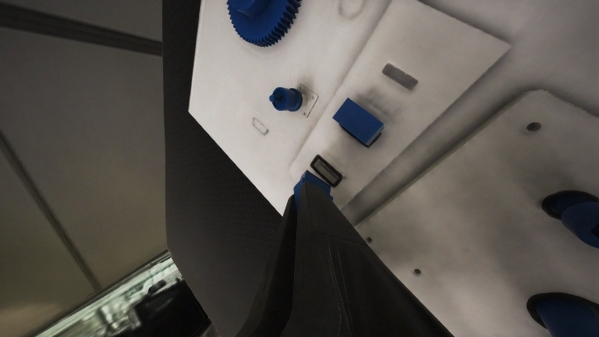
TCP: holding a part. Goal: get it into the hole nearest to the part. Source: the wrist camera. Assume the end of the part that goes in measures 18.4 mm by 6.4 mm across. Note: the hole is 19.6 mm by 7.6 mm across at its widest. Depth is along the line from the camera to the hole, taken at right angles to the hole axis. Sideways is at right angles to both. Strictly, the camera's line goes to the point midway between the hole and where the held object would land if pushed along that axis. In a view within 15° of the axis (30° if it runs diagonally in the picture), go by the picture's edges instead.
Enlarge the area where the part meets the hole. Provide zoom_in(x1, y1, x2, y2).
zoom_in(280, 130, 380, 230)
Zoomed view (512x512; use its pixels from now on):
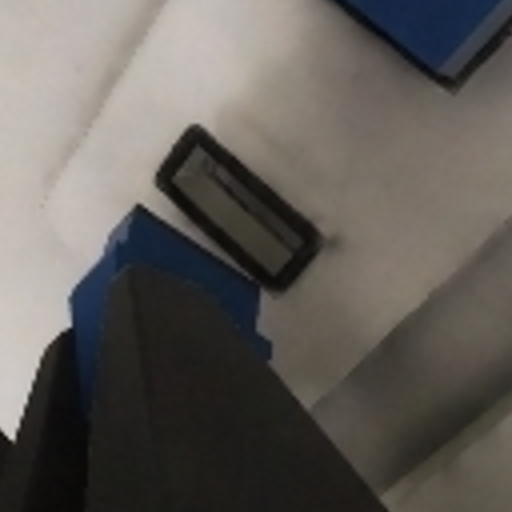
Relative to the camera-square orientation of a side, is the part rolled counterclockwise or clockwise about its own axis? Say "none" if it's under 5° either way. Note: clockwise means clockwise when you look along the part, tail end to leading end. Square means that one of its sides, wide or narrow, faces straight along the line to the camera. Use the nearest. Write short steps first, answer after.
Across its leading end, its midline runs from (122, 218) to (245, 301)
Square to the camera, that would run from (111, 243) to (260, 278)
So it's rolled about 26° clockwise
Final answer: Clockwise
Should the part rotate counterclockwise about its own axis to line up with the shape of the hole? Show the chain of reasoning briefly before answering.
Across its leading end, its midline runs from (122, 218) to (245, 301)
Matched to the hole, that would run from (118, 224) to (250, 296)
So it's rolled about 6° clockwise
Final answer: Yes
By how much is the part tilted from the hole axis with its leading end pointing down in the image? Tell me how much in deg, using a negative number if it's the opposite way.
-26
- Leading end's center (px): (184, 260)
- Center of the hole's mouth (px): (234, 210)
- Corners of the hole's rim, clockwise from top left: (196, 142), (305, 241), (272, 279), (168, 182)
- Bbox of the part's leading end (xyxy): [108, 202, 261, 315]
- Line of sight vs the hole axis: 31°
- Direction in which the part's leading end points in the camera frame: [0.22, -0.56, 0.80]
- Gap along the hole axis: 15.6 mm
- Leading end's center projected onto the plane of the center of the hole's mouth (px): (241, 223)
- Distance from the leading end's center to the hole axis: 1.9 mm
